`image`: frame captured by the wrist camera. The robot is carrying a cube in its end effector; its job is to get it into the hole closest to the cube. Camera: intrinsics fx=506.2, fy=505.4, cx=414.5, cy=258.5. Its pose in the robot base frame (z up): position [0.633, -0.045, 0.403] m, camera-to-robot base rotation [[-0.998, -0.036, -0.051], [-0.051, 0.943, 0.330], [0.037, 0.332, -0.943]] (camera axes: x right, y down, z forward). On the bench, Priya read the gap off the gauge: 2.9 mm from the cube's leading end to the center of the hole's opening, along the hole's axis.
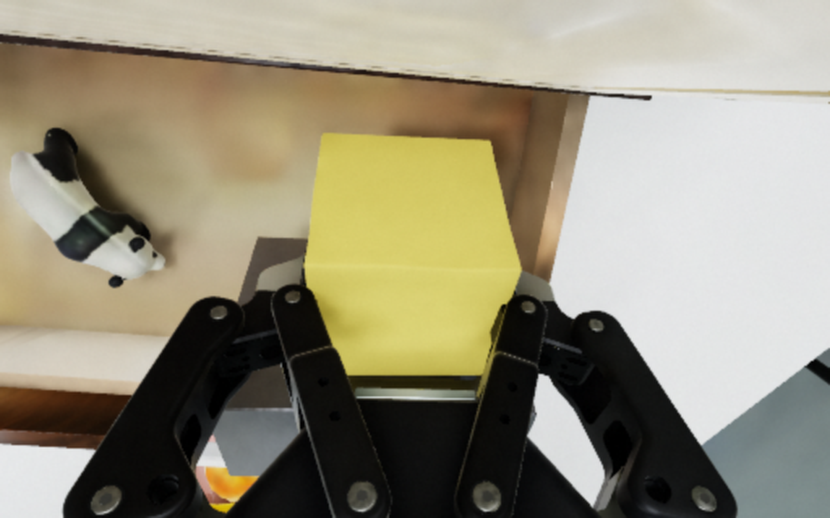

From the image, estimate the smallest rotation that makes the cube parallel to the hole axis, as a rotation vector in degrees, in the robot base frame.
[5, 0, 1]

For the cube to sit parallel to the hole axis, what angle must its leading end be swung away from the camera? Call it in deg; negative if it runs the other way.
-5

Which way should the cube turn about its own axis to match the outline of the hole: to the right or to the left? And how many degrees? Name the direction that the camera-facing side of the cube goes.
2° left

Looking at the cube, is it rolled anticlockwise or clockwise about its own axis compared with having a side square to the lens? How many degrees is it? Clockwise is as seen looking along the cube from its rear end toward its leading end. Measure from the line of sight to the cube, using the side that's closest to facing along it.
6° anticlockwise

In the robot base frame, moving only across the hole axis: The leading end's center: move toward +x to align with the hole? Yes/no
yes

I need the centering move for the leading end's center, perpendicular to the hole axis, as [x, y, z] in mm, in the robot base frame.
[2.5, -0.2, -0.5]

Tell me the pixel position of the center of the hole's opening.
(392, 311)

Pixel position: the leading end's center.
(399, 308)

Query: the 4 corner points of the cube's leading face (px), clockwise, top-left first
(329, 250), (464, 253), (482, 377), (317, 376)

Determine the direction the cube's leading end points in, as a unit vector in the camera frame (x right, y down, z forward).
[-0.08, 0.66, 0.74]

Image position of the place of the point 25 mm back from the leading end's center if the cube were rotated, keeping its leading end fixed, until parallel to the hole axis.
(402, 262)

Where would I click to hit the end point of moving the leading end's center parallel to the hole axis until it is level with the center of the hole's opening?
(398, 313)
